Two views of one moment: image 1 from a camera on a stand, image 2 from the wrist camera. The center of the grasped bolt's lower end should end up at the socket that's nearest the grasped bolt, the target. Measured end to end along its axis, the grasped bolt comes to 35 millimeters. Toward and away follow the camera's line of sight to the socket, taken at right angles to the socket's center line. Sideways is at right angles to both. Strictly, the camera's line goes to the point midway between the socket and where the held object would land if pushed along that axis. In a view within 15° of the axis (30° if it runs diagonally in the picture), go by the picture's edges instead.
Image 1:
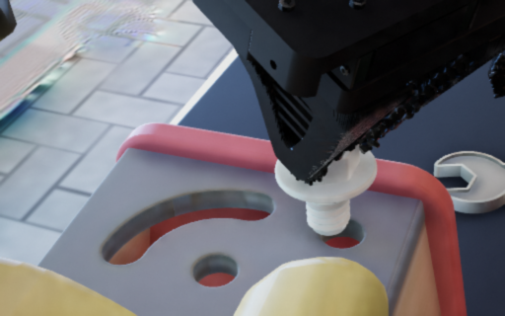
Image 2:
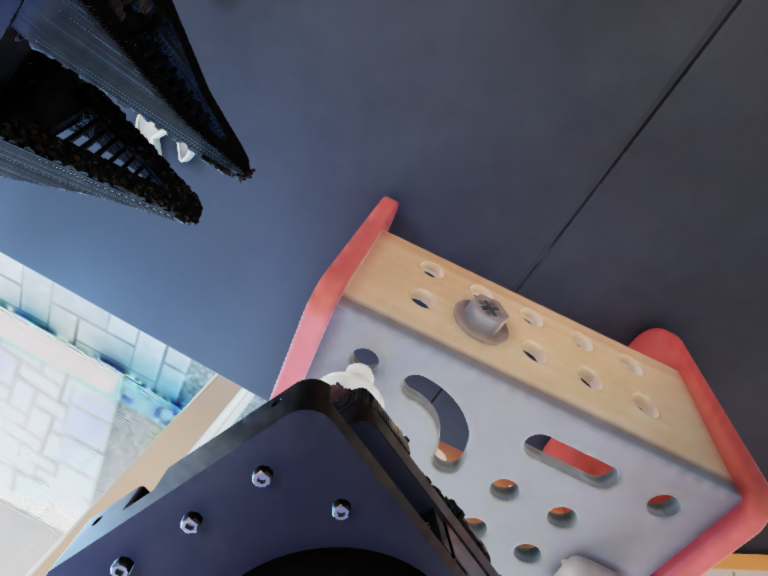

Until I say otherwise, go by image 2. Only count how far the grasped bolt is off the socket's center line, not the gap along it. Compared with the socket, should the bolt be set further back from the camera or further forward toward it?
Further forward
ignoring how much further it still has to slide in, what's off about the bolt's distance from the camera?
it's too far
